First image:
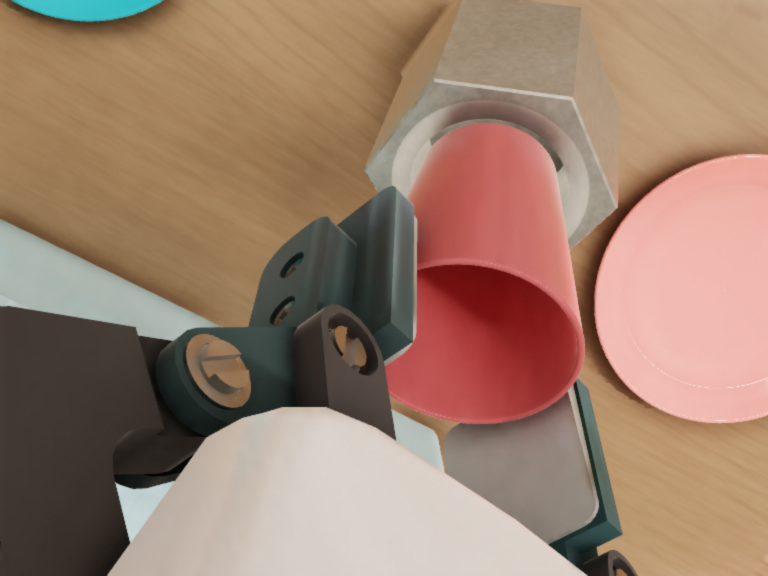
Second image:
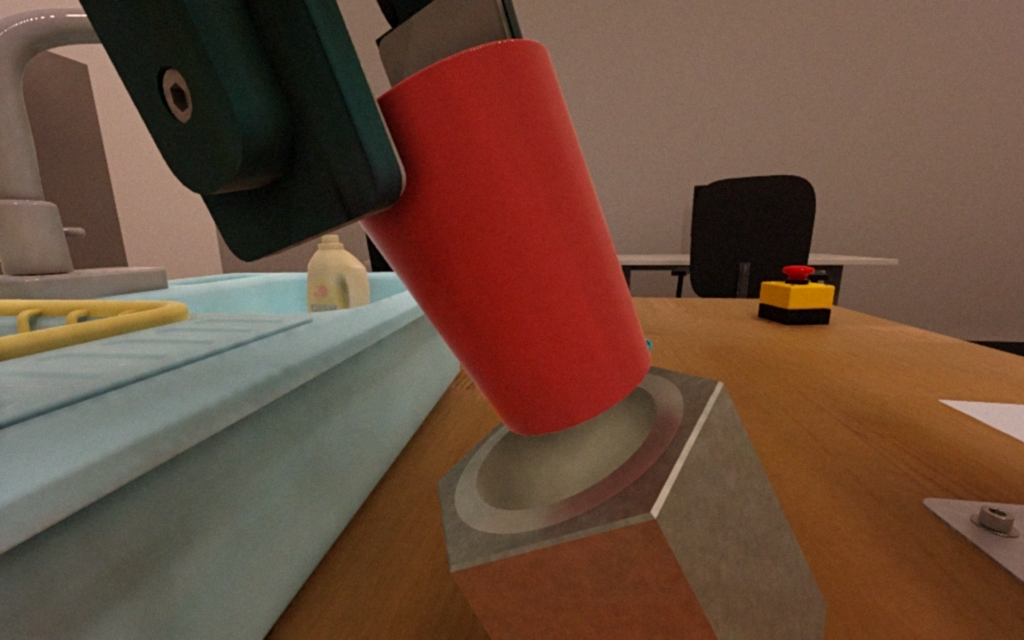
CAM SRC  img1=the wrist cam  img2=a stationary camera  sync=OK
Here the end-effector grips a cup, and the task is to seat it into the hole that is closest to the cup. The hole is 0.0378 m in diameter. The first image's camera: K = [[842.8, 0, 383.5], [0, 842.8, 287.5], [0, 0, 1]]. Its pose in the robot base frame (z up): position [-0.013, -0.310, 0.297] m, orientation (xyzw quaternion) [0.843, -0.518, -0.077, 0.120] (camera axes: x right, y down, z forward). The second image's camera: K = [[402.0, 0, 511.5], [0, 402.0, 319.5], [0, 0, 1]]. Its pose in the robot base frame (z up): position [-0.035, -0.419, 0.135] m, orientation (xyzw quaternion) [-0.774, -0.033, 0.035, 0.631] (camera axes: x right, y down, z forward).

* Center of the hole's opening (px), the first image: [487, 189]
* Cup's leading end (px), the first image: [487, 182]
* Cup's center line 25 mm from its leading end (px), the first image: [478, 251]
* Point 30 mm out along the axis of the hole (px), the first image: [471, 267]
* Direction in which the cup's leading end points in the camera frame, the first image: [0.16, -0.66, 0.74]
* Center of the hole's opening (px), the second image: [561, 437]
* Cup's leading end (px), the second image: [574, 384]
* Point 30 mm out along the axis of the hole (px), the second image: [488, 301]
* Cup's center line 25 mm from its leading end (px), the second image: [515, 270]
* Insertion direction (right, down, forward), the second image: [0.47, 0.87, 0.14]
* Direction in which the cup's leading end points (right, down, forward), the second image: [0.46, 0.87, 0.18]
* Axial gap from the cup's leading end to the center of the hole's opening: 7.6 mm
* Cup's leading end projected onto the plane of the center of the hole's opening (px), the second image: [591, 417]
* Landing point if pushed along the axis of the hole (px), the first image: [491, 164]

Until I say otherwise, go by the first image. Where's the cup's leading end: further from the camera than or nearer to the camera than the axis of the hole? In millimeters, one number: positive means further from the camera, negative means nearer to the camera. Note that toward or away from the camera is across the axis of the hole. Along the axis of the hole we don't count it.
-7.0

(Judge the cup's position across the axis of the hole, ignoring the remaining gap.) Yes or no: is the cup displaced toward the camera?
Yes

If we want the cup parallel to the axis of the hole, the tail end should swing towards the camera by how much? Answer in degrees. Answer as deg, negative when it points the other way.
0

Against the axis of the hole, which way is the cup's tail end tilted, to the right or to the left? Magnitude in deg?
3° right

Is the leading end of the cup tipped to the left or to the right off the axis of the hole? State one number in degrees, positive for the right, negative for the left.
-3

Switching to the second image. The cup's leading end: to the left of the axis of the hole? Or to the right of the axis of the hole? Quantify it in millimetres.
6.9 mm right

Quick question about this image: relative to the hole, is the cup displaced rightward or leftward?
It's displaced rightward.
